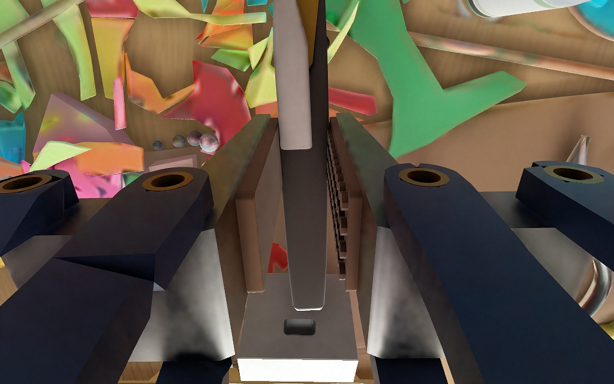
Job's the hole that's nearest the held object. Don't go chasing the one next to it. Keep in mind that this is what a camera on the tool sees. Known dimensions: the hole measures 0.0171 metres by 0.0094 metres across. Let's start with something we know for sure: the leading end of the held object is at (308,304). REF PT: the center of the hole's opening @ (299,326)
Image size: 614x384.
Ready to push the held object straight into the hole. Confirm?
No. Tilt the held object's back end 2.9 degrees right and 6.3 degrees to the far side, pivoting on its leading end. Shift the held object 4 mm left and 4 mm to the far side. Then push it straight in.
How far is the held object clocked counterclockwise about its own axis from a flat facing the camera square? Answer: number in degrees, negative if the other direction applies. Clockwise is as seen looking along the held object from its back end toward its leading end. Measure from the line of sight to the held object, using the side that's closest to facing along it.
0.0
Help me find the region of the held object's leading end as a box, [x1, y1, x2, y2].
[294, 297, 322, 311]
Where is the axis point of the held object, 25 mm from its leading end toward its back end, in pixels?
(307,273)
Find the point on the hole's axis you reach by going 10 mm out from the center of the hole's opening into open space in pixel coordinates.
(300,315)
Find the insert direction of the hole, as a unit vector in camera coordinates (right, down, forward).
[-0.04, 0.82, 0.58]
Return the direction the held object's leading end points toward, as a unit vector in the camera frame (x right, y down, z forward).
[0.02, 0.75, 0.66]
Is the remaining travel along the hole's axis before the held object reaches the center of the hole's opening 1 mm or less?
No
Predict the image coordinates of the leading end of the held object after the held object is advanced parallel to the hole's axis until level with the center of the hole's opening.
(306,333)
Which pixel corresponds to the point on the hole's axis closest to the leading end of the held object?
(300,297)
